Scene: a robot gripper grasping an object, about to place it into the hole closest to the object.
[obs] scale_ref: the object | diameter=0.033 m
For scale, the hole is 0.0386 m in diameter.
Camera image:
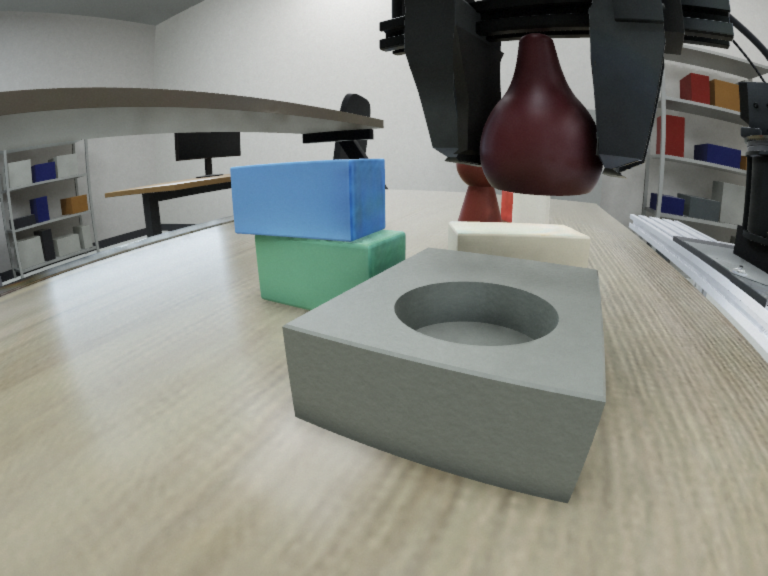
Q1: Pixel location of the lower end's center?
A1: (541, 185)
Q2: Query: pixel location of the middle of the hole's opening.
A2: (477, 307)
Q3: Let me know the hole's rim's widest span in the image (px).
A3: 165 px
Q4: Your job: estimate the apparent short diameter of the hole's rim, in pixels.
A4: 63 px
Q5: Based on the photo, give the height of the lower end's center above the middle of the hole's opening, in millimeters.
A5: 27.6 mm
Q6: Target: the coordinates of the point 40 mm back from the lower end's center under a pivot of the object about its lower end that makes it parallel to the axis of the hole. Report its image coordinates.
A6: (541, 40)
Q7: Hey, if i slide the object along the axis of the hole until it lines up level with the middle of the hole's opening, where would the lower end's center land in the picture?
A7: (533, 284)
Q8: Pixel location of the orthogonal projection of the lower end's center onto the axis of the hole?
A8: (483, 187)
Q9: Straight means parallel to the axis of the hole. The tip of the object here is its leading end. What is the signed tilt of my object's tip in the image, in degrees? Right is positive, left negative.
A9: 2°
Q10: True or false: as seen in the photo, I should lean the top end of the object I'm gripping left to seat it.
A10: False
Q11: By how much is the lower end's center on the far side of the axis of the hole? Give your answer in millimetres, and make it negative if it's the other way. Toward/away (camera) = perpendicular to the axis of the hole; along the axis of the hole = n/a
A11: +22.0
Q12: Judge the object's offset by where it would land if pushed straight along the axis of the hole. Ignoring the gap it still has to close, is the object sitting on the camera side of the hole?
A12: No
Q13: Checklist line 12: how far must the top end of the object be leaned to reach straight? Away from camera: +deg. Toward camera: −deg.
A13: 6°
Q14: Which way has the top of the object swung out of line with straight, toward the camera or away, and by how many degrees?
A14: Toward the camera, 6°
